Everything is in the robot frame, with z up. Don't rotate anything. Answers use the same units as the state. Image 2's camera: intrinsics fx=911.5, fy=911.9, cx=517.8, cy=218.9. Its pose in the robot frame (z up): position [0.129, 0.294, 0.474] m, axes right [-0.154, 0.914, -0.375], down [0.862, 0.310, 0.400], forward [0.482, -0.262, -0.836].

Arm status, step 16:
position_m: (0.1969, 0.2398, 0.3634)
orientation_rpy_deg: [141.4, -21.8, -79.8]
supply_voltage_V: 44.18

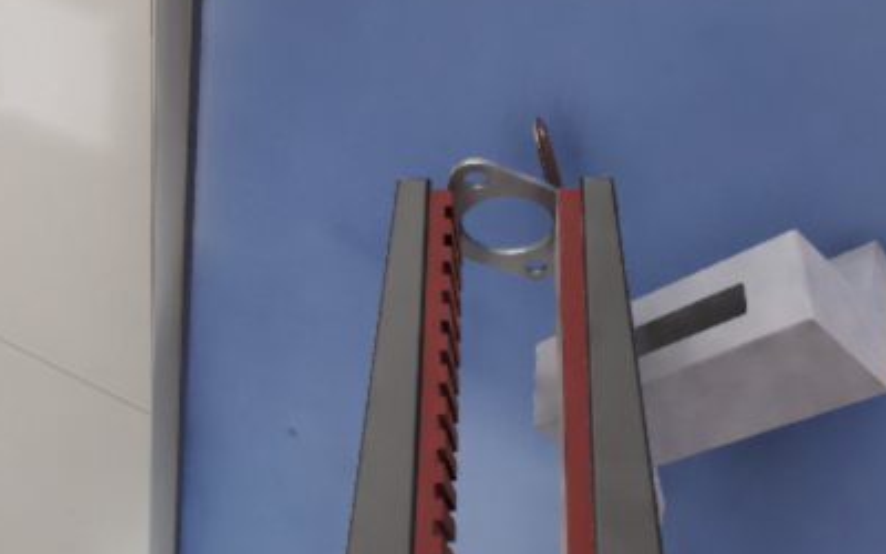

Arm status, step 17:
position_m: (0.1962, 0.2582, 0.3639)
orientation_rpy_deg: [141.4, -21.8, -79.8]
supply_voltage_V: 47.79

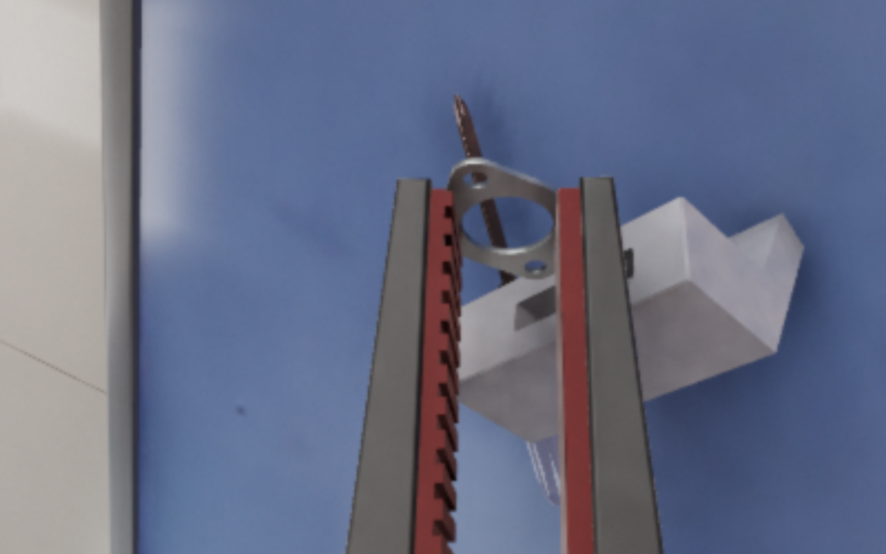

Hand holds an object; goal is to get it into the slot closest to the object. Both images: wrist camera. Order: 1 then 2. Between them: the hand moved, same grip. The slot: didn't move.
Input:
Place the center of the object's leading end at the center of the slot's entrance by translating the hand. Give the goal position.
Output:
(0.2009, 0.2620, 0.3581)

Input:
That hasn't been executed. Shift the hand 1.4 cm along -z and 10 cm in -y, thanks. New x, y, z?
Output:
(0.1962, 0.1582, 0.3499)

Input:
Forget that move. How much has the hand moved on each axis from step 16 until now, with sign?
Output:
(-0.0007, 0.0184, 0.0005)
